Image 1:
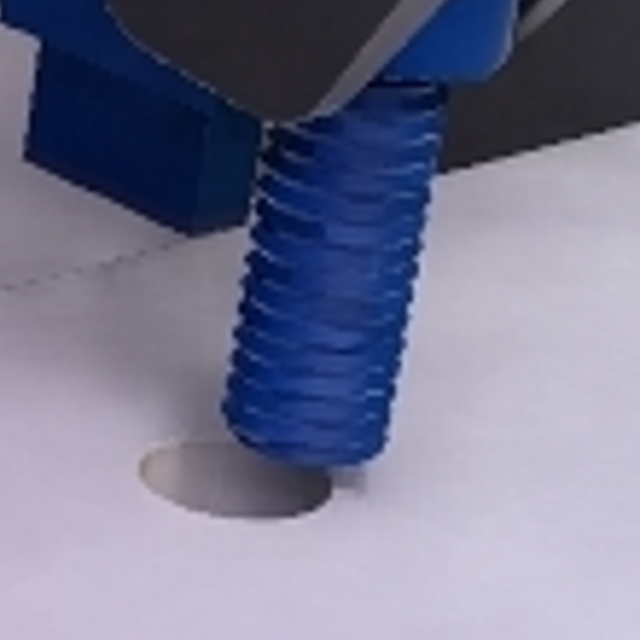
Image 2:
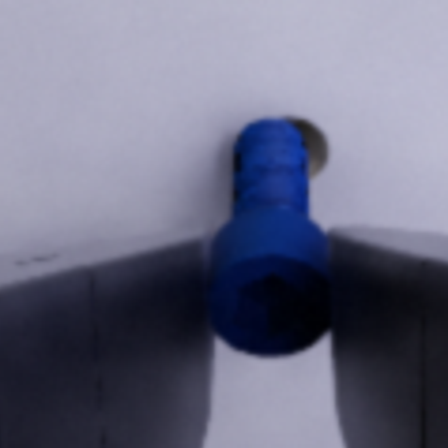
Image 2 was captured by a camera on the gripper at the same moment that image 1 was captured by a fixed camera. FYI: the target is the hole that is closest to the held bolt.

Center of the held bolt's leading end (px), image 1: x=304, y=430
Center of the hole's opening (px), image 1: x=236, y=475
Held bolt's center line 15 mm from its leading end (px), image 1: x=352, y=145
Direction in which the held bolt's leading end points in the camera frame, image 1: [-0.24, 0.92, 0.31]
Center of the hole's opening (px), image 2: x=288, y=152
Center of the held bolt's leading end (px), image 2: x=270, y=148
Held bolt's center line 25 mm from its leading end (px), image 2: x=270, y=285
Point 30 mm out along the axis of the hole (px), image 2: x=288, y=318
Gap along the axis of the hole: 0.0026 m
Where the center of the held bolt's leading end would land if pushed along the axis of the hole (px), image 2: x=270, y=136
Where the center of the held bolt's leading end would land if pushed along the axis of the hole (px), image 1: x=295, y=478
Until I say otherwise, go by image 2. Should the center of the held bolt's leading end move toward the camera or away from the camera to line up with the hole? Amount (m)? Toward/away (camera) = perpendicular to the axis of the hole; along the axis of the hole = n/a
Away, 0.0021 m
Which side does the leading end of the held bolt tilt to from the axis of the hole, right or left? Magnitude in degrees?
Left, 1 degree
